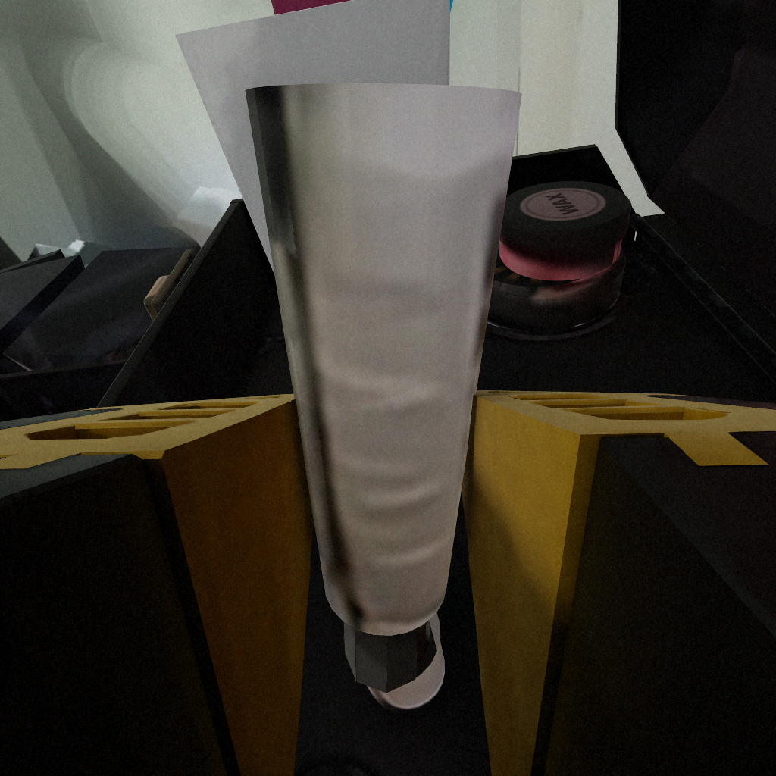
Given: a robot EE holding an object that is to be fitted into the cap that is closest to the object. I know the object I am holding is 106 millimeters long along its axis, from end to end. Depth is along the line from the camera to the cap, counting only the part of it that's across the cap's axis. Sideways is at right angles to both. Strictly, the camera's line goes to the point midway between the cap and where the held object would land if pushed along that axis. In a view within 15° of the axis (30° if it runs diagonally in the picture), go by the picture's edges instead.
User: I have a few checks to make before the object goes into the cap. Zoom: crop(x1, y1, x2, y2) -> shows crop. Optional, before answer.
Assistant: crop(170, 346, 600, 776)
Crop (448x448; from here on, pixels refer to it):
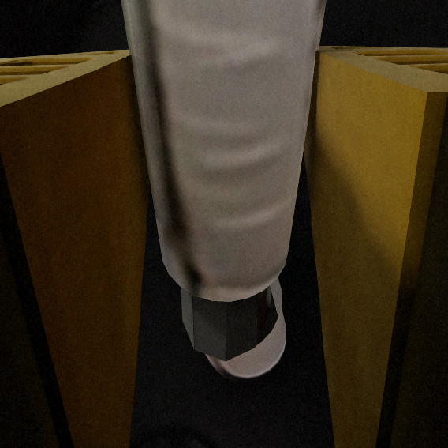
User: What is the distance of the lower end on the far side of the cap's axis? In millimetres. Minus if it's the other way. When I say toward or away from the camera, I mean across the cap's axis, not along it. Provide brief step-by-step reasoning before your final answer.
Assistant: Lower end at (223, 319), cap at (230, 297)
Gap along the axis ≈ 6.5 mm
Pushed straight in, it lands at (228, 331)
Its miss has a component of 29.6 px toward the camera
Scale that way ≈ 4.59 px/mm
Offset = 29.6 / 4.59 = 6.4 mm
So: -6.4
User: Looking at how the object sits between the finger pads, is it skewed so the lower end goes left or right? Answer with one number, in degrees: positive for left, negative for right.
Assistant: 1
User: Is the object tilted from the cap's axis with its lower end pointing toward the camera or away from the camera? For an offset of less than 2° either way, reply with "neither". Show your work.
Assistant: If it were straight, the object would be seen about 22° from end-on
It's seen about 33° from end-on
Its tail end leans 33 - 22 = 11° away from the camera, so its lower end points toward the camera
So: Toward
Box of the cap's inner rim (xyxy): [191, 257, 271, 341]
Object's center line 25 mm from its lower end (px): (224, 236)
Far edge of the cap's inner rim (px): (216, 260)
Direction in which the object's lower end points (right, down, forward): [0.00, 0.88, 0.47]
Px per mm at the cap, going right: 4.4
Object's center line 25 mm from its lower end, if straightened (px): (202, 266)
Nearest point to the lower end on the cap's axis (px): (226, 285)
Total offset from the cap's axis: 7.2 mm
